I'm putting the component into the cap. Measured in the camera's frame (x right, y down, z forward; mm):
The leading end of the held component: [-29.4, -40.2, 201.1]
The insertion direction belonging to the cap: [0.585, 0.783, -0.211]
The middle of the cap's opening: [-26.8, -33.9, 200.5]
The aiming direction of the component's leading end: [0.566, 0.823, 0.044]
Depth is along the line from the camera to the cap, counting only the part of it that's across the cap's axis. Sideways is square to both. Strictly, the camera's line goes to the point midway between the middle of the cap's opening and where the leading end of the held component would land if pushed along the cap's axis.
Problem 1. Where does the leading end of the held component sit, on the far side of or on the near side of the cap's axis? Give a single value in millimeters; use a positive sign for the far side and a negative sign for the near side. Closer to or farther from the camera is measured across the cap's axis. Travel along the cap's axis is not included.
-1
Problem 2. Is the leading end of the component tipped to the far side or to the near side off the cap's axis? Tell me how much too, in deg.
14.7° to the far side
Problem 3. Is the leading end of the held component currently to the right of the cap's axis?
yes
